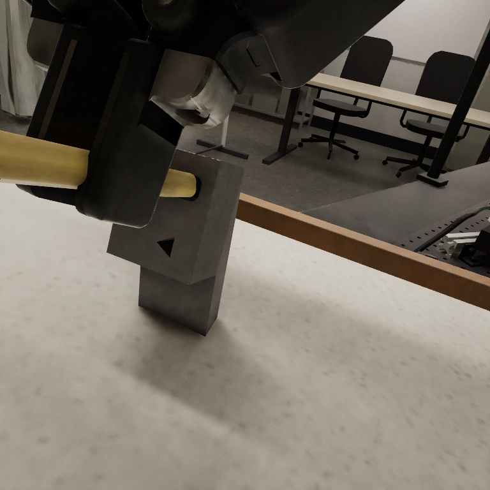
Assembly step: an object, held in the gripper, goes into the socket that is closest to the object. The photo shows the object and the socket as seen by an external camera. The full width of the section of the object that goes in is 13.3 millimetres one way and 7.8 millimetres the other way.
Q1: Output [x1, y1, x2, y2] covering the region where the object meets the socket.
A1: [140, 130, 240, 230]
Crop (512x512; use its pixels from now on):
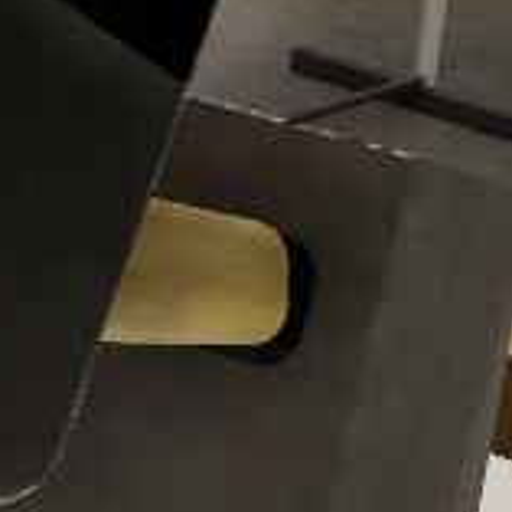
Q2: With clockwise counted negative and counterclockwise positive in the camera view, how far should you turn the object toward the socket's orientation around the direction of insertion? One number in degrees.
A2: -15°
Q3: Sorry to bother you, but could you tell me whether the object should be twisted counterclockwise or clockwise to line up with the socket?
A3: Clockwise
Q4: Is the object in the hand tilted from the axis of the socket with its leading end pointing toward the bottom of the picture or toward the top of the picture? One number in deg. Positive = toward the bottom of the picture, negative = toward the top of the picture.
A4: 0
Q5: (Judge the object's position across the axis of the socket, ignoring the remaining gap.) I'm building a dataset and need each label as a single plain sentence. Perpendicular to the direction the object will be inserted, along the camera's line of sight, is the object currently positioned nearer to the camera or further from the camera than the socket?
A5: It is positioned nearer to the camera.
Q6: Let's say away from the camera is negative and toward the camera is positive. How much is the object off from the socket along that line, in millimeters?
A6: +2.5 mm
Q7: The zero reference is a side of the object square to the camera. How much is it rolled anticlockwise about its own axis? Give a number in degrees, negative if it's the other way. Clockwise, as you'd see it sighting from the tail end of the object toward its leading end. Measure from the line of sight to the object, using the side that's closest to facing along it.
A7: 8
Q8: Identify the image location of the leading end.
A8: (213, 286)
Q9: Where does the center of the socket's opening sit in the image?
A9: (214, 283)
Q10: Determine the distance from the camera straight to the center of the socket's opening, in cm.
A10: 14.0 cm
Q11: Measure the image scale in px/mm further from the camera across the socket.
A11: 13.1
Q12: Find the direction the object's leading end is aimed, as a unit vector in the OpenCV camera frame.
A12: [0.32, -0.07, 0.94]
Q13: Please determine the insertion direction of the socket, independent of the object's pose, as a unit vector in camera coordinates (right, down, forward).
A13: [0.33, -0.08, 0.94]
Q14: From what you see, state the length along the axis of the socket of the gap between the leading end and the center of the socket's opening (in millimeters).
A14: 4.7 mm
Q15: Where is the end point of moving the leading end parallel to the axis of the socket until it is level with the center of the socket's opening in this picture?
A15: (246, 290)
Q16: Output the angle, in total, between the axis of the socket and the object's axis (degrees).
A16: 0°
